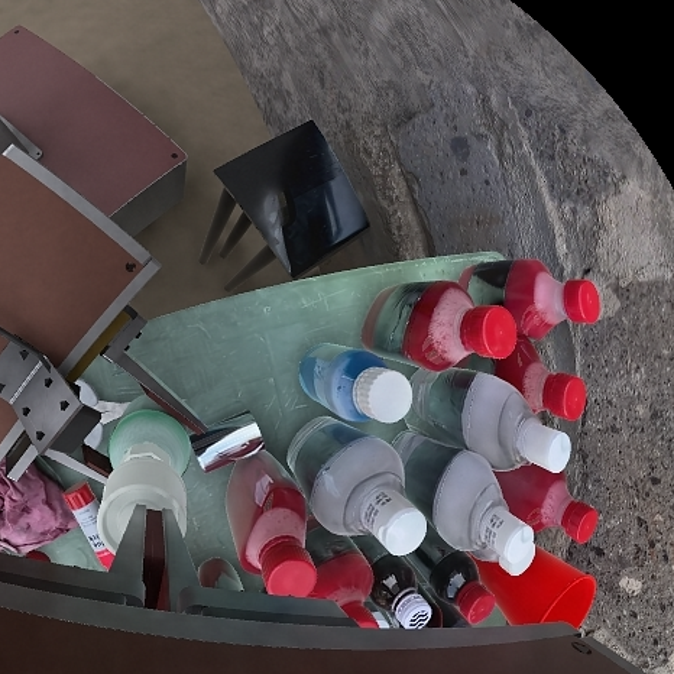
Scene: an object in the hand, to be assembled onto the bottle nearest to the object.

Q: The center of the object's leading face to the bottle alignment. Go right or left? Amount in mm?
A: left, 1.6 mm
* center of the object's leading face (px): (145, 495)
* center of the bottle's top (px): (144, 479)
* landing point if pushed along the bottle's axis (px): (149, 471)
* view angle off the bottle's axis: 20°
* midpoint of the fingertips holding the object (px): (149, 540)
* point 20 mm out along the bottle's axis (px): (140, 496)
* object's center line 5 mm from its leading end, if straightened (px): (144, 500)
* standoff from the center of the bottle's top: 28.3 mm
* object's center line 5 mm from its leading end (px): (144, 500)

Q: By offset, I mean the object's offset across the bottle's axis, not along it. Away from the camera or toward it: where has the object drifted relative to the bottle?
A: Toward it
